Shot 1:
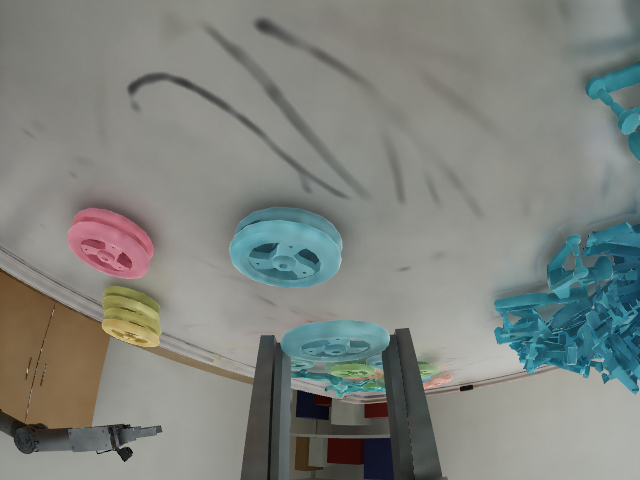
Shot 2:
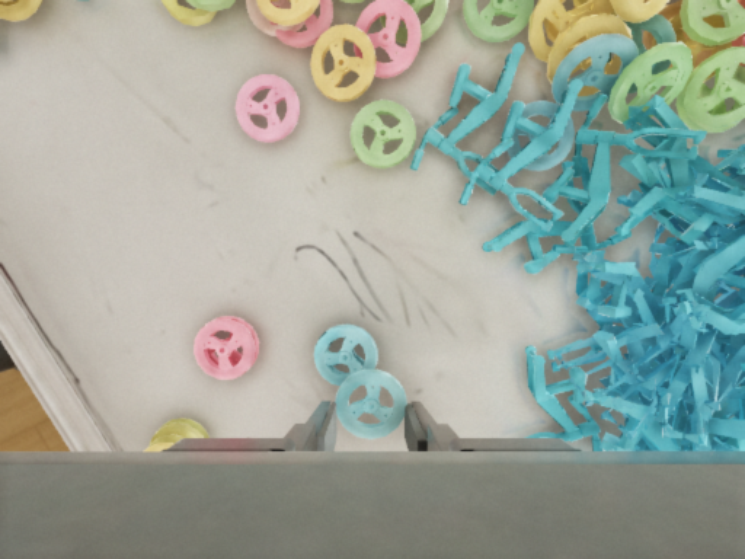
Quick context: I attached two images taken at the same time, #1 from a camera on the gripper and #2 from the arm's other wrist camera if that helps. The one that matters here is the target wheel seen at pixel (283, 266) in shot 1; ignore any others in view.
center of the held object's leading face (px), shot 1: (334,335)
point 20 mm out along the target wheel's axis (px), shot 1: (276,337)
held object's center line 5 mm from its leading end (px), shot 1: (335,352)
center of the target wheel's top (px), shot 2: (344,357)
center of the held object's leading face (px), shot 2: (371,401)
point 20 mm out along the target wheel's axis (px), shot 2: (337,372)
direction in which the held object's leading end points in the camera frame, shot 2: [-0.01, -0.09, 1.00]
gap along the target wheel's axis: 14 mm
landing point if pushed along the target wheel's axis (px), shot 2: (373,388)
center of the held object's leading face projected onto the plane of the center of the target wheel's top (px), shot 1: (335,290)
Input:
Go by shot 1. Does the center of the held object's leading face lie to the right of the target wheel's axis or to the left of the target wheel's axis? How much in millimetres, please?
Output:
15 mm right
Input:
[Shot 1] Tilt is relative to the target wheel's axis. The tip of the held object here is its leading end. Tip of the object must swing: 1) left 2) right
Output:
2
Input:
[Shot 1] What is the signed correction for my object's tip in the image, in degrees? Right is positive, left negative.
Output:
4°
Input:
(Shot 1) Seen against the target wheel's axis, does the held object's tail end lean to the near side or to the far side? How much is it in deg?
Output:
0°
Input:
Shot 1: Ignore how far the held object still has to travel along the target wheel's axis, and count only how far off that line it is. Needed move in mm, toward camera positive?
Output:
13 mm
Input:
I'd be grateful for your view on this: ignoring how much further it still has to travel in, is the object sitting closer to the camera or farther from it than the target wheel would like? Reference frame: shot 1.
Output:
farther
